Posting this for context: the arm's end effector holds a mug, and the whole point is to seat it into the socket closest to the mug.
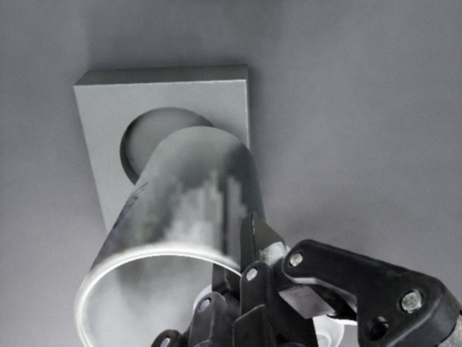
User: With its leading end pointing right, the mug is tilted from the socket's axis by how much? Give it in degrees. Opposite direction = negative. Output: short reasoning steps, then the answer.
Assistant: Leading end at (203, 174)
50 mm back along its center line: (195, 221)
If it were straight, that would be at (193, 220)
The difference has a component of 2.0 px right
At about 1.85 px/mm, that's 2.0 / 1.85 = 1.1 mm
Its back end leans asin(1.1 / 50) = 1° that way, so its leading end points left
Answer: -1

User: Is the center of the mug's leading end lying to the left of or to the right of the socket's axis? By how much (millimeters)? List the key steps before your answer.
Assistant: Leading end at (203, 174), socket at (174, 158)
Gap along the axis ≈ 10.6 mm
Pushed straight in, it lands at (205, 166)
Its miss has a component of 31.9 px right
Scale that way ≈ 1.55 px/mm
Offset = 31.9 / 1.55 = 20.6 mm
Answer: Right, 20.6 mm
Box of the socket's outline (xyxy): [120, 106, 229, 204]
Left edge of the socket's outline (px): (120, 143)
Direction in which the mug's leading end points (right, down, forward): [0.04, -0.50, 0.86]
